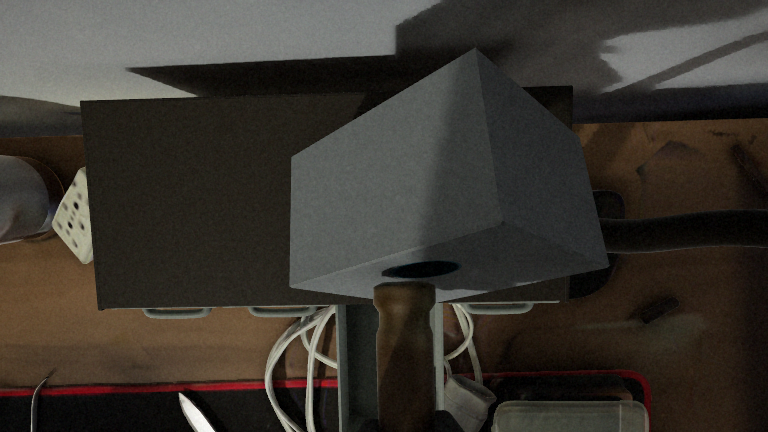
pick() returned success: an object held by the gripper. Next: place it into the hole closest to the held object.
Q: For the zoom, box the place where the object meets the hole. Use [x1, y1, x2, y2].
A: [270, 172, 530, 432]
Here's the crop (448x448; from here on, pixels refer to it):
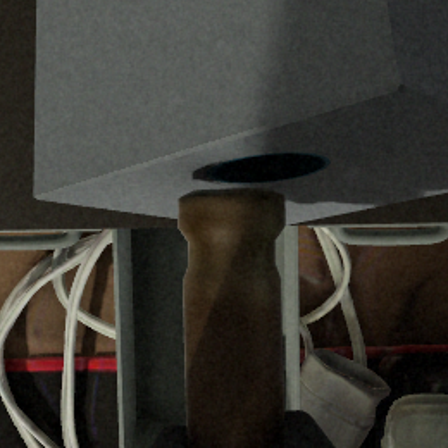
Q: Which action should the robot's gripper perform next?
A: Tilt the object's rear end 10.8° closer to the camera, pivoting on its leading end. Move the object 5.3 mm right and 2.3 mm farther from the camera. Then guide it straight in.
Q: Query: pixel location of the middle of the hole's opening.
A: (267, 169)
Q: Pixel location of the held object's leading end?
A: (230, 188)
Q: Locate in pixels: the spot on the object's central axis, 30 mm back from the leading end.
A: (243, 419)
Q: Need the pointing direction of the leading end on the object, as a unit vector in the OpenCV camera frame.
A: [-0.05, -0.98, 0.17]
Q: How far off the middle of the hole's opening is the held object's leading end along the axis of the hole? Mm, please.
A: 2.9 mm
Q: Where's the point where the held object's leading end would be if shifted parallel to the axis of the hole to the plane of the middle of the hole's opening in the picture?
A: (229, 167)
